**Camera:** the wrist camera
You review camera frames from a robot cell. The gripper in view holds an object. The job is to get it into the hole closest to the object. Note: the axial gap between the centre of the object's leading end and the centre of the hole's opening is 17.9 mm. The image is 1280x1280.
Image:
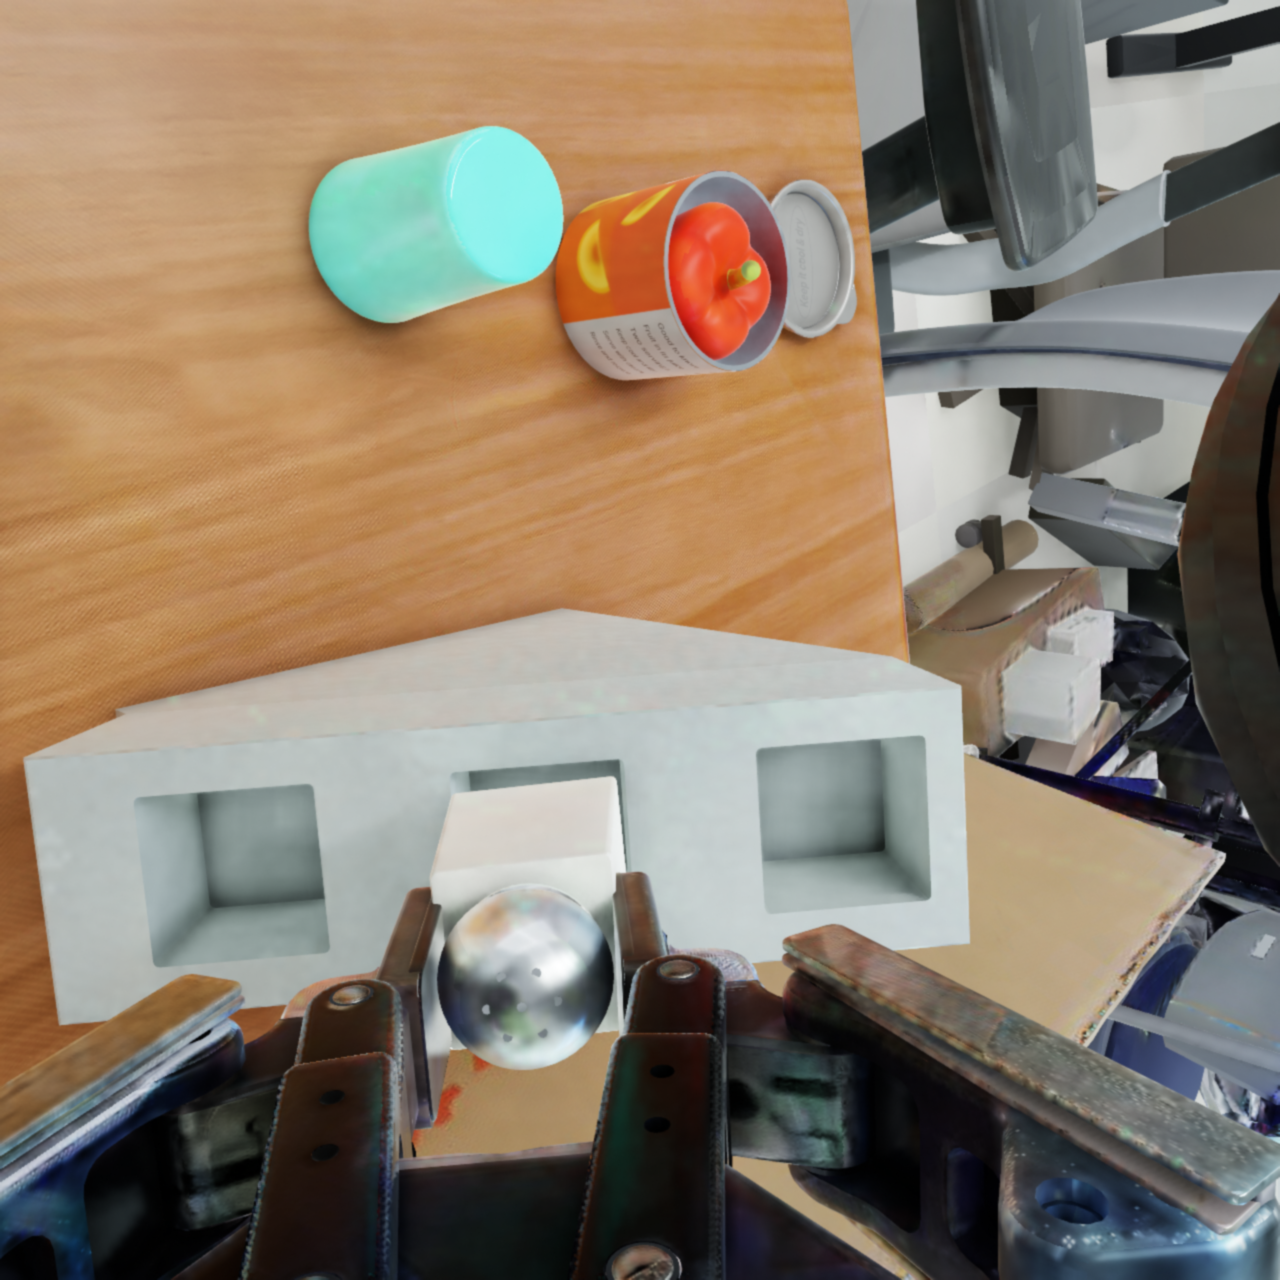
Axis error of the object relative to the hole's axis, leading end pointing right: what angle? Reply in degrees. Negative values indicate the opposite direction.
1
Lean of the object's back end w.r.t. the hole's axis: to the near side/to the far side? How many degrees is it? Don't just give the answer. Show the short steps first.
Leading end at (542, 865)
50 mm back along its center line: (531, 939)
If it were straight, that would be at (532, 962)
The difference has a component of 22.2 px to the near side
At about 5.88 px/mm, that's 22.2 / 5.88 = 3.8 mm
Its back end leans asin(3.8 / 50) = 4° that way, so its leading end points to the far side
So: 4° to the near side
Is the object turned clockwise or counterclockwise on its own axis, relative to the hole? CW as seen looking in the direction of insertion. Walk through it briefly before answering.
Across its leading end, its midline runs from (459, 875) to (624, 856)
Matched to the hole, that would run from (459, 872) to (624, 858)
So it's rolled about 2° counterclockwise
So: counterclockwise
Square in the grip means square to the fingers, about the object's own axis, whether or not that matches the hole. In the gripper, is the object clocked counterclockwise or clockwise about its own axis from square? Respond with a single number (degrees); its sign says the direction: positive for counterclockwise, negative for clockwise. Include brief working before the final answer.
Across its leading end, its midline runs from (459, 875) to (624, 856)
Square in the fingers, that would run from (459, 871) to (624, 859)
So it's rolled about 2° counterclockwise
So: 2
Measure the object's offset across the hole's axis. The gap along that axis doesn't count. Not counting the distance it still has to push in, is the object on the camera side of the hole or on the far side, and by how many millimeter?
On the camera side, 2.3 mm.
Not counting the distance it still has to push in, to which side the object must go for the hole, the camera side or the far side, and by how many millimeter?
To the far side, 2.3 mm.
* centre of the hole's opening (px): (543, 850)
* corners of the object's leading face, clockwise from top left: (450, 793), (616, 775), (632, 937), (468, 956)
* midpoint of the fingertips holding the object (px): (533, 933)
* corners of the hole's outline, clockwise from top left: (448, 772), (623, 758), (635, 926), (463, 940)
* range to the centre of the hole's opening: 24.9 cm
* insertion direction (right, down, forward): [-0.06, -0.11, 0.99]
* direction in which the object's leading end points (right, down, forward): [-0.06, -0.03, 1.00]
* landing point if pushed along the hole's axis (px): (544, 840)
